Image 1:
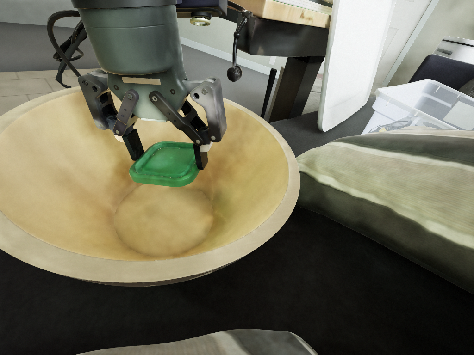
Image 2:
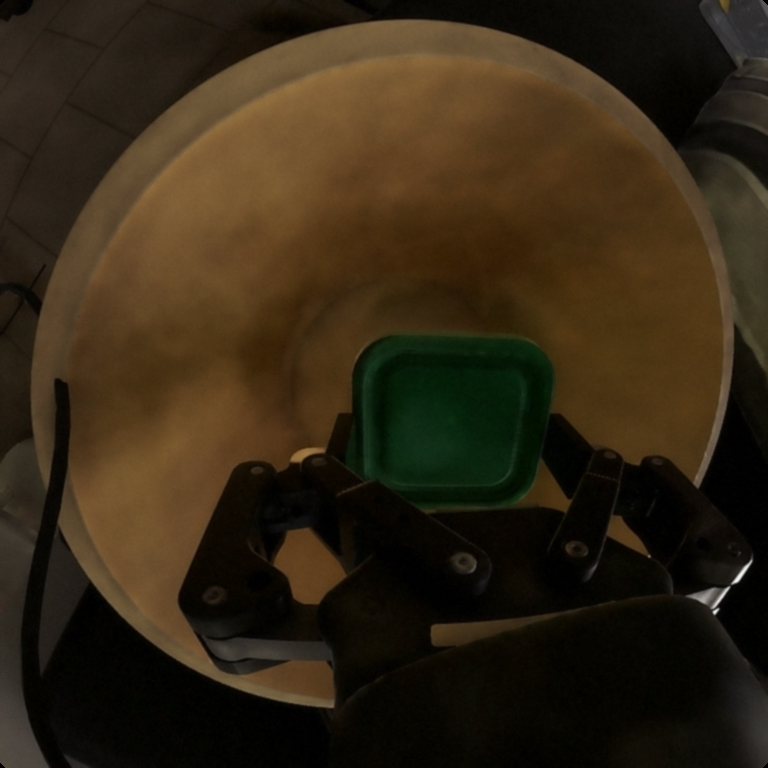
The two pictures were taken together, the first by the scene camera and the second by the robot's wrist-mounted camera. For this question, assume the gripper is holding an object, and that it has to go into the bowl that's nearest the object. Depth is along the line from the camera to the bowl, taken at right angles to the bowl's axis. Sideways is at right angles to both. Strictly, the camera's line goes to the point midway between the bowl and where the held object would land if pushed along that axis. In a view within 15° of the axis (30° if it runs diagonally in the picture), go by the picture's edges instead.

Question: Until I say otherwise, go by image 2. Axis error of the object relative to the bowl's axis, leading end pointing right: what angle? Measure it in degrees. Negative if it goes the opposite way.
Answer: 12
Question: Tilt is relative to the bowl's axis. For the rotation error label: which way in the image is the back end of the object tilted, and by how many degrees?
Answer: Left, 12°
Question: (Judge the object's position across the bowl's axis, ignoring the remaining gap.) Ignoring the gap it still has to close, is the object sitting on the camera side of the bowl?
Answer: Yes
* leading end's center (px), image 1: (171, 164)
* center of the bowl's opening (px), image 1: (168, 177)
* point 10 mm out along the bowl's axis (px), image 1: (168, 171)
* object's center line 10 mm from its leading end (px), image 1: (169, 157)
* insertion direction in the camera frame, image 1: [-0.18, 0.75, 0.64]
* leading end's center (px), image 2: (450, 424)
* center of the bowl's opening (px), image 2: (445, 441)
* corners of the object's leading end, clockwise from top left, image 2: (352, 328), (554, 336), (525, 498), (356, 497)
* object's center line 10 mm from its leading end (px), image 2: (453, 434)
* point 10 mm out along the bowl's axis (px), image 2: (452, 450)
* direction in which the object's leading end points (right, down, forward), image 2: [0.06, -0.33, 0.94]
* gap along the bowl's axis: 11.1 mm
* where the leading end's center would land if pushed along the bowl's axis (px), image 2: (442, 415)
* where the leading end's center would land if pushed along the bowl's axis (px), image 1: (171, 170)
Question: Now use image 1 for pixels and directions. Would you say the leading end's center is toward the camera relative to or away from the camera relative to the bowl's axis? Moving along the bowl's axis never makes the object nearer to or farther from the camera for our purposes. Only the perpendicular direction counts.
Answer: away
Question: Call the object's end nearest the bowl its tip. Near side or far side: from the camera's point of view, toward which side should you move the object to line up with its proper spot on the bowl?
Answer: Near side
